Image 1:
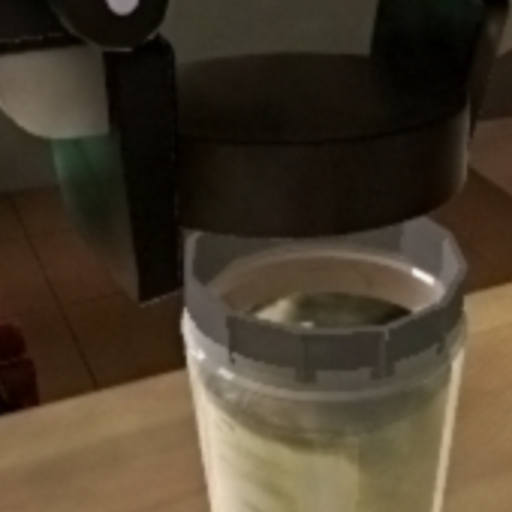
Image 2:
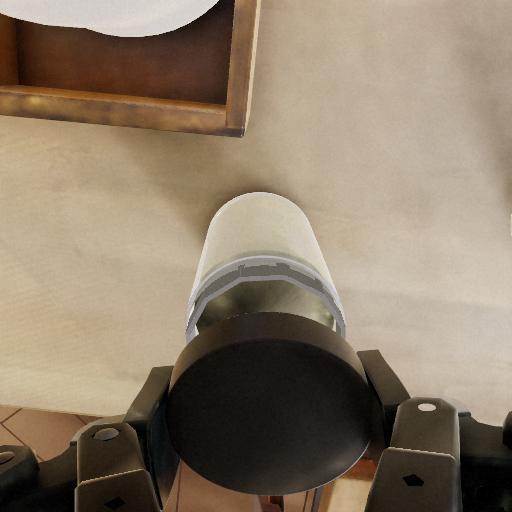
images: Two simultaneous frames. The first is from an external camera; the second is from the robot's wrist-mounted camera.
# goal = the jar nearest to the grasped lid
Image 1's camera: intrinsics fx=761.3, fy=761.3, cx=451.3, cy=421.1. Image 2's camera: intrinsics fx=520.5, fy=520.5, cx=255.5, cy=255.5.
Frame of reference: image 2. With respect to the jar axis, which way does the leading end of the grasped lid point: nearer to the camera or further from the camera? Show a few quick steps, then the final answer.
If it were straight, the grasped lid would be seen about 35° from end-on
It's seen about 40° from end-on
Its back end leans 40 - 35 = 5° further from the camera, so its leading end points nearer to the camera
So: nearer
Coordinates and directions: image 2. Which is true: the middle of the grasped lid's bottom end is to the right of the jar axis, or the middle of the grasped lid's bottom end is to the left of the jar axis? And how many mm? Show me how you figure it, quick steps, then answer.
Leading end at (268, 391), jar at (265, 349)
Gap along the axis ≈ 10.9 mm
Pushed straight on, it lands at (267, 368)
Its miss has a component of 1.5 px to the right
Scale that way ≈ 3.5 px/mm
Offset = 1.5 / 3.5 = 0.4 mm
So: 0.4 mm right
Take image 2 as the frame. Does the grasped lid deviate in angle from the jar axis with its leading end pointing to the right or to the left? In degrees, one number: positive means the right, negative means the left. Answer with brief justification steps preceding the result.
Leading end at (268, 391)
10 mm back along its center line: (269, 417)
If it were straight, that would be at (269, 414)
The difference has a component of 0.7 px to the right
At about 3.99 px/mm, that's 0.7 / 3.99 = 0.2 mm
Its back end leans asin(0.2 / 10) = 1° that way, so its leading end points to the left
So: -1
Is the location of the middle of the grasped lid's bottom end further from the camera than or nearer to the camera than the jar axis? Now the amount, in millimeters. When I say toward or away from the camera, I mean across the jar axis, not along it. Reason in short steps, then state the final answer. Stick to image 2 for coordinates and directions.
Image 2: leading end at (268, 391), jar at (265, 349)
Image 1: leading end at (302, 175), jar at (328, 253)
Let g be the gap along the axis, d the offset away from image 2's camera, and s the offset to the right in image 2
s ≈ 0.4 mm
In image 2 it looks 11.1 mm out along the axis: 0.51 g + 0.86 d = 11.1
In image 1 it looks 12.0 mm out along the axis: 0.87 g + 0.4 d - 0.28 s = 12.0
Solving: g = 11.0 mm, d = 6.4 mm
So: 6.4 mm further
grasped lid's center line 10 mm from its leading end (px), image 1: (296, 110)
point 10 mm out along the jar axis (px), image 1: (328, 195)
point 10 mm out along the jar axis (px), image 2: (266, 368)
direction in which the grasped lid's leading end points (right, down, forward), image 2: [-0.02, -0.43, 0.90]
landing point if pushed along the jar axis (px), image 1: (304, 237)
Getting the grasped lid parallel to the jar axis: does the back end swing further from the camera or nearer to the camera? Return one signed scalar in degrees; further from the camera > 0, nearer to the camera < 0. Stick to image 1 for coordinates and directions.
-4
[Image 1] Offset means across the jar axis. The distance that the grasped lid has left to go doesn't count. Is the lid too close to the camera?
No.
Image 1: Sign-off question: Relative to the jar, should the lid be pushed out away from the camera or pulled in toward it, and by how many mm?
In toward the camera, 5.2 mm
